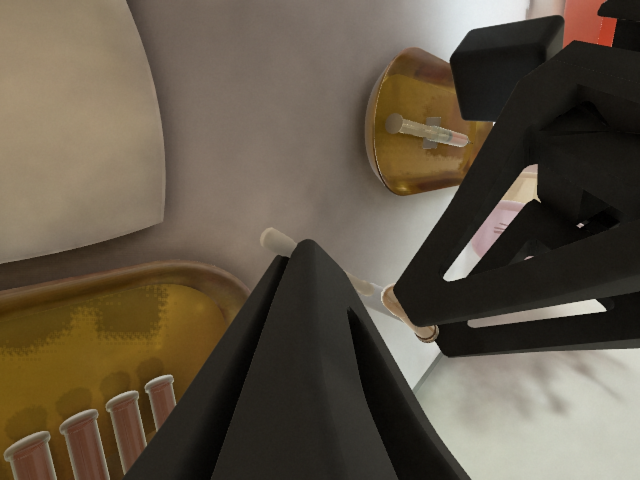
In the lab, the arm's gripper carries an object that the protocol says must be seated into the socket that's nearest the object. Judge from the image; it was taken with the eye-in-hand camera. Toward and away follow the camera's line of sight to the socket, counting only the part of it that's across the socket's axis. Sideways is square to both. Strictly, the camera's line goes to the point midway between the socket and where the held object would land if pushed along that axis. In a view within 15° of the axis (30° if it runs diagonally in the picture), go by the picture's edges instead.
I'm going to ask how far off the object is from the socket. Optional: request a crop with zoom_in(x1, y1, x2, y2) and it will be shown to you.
zoom_in(320, 230, 430, 340)
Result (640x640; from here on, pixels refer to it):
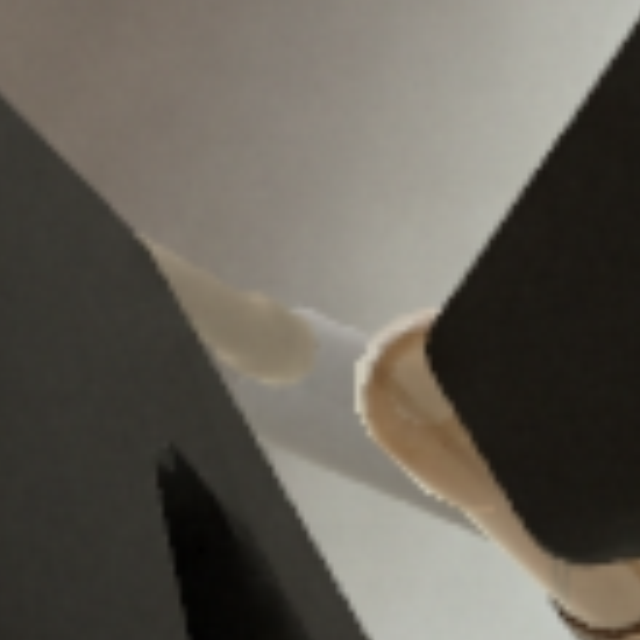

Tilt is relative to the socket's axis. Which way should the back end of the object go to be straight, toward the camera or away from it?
Away from the camera, by 13.5°.

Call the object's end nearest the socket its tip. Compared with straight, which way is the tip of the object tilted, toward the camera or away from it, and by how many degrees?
Away from the camera, 13.5°

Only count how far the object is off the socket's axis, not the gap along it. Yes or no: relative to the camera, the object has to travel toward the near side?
Yes

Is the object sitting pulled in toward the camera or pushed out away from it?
Pushed out away from the camera, 2.0 mm.

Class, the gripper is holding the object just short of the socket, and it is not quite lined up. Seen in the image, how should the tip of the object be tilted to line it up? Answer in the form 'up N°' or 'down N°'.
down 4.5°

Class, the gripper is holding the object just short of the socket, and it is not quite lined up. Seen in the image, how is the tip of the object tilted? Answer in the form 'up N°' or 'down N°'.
up 4.5°

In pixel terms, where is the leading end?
[282, 348]

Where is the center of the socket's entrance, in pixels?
[431, 384]

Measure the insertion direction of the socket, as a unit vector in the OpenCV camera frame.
[0.56, 0.50, 0.67]

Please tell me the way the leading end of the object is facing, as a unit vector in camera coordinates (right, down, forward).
[0.48, 0.32, 0.82]

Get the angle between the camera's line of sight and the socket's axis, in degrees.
30.5°

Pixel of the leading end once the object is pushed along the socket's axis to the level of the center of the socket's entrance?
[359, 415]
